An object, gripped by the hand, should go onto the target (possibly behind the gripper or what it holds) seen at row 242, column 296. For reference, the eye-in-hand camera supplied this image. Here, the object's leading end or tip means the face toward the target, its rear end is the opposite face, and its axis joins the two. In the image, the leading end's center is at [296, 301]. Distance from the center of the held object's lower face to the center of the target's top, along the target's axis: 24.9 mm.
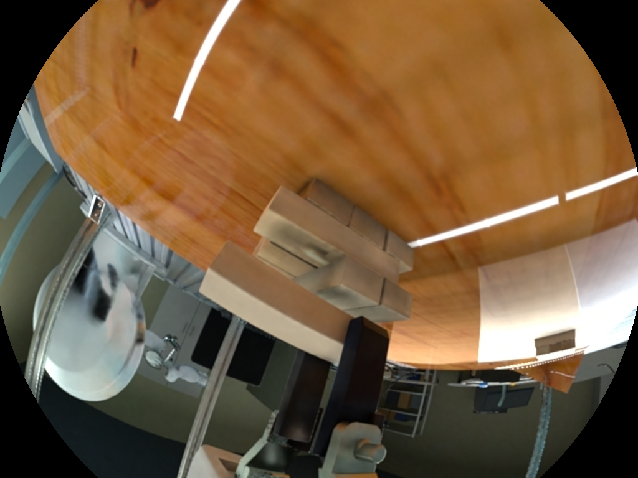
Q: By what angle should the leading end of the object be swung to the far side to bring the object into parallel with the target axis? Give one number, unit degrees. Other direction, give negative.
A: -15

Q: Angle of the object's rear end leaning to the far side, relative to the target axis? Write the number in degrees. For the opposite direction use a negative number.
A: -15

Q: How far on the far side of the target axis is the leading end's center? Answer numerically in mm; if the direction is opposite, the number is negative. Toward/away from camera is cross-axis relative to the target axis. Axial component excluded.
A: +4.2

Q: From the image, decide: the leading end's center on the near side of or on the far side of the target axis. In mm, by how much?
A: 4.2 mm to the far side

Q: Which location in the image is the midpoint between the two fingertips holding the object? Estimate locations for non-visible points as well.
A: [341, 336]

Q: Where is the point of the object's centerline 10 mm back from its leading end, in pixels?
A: [289, 321]

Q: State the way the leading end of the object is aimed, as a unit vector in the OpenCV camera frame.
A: [0.22, -0.65, 0.73]

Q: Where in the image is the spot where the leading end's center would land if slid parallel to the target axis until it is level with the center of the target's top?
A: [313, 253]
